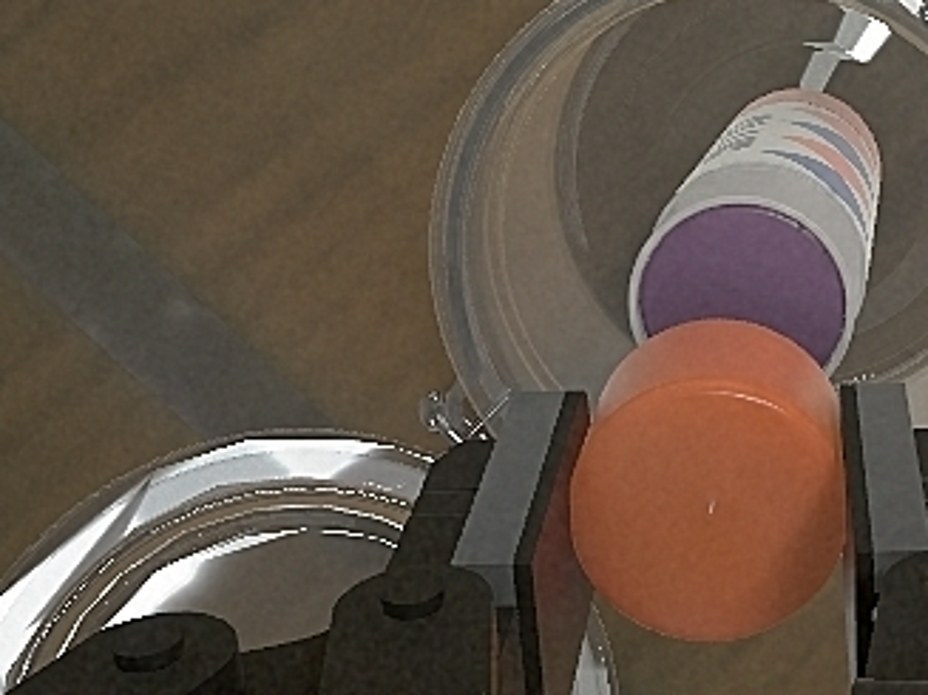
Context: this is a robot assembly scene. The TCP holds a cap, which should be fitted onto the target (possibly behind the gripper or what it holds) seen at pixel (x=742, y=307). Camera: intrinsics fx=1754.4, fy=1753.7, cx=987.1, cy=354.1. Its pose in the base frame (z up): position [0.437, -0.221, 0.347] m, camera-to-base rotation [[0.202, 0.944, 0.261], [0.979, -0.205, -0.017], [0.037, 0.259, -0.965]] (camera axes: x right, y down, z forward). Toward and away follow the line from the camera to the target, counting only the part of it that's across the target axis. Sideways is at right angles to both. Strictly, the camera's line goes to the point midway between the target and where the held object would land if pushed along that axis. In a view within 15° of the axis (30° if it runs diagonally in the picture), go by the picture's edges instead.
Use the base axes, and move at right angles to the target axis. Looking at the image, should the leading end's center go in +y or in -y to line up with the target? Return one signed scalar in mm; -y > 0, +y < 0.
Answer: -4.9
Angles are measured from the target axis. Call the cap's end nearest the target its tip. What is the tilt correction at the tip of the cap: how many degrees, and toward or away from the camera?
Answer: 2° toward the camera
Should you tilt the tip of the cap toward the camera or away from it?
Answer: toward
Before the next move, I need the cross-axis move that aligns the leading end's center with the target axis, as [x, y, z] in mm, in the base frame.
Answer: [-12.6, 4.9, 0.0]
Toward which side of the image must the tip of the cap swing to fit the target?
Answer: Right
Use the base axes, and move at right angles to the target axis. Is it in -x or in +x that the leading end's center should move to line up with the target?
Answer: -x
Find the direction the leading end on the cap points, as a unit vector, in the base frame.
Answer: [0.00, -0.07, -1.00]
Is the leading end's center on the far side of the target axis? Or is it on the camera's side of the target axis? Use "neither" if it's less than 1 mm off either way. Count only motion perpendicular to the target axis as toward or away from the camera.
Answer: Far side
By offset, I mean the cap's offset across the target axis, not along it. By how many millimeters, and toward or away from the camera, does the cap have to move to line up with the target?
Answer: 13.2 mm toward the camera.
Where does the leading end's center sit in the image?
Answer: [720, 440]
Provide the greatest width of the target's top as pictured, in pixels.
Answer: 229
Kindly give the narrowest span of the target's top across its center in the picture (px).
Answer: 217
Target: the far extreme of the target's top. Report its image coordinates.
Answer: [703, 408]
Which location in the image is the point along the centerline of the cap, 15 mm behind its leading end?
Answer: [714, 483]
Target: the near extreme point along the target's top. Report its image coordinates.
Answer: [782, 202]
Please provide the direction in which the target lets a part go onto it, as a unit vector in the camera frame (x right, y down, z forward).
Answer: [-0.04, -0.26, 0.97]
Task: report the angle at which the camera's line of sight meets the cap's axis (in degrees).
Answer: 17
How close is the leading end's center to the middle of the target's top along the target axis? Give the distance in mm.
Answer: Unclear when looking along the axis: roughly 0 to 11 mm. A side view would settle it.
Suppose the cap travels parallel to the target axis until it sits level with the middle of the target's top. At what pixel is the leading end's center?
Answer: [726, 422]
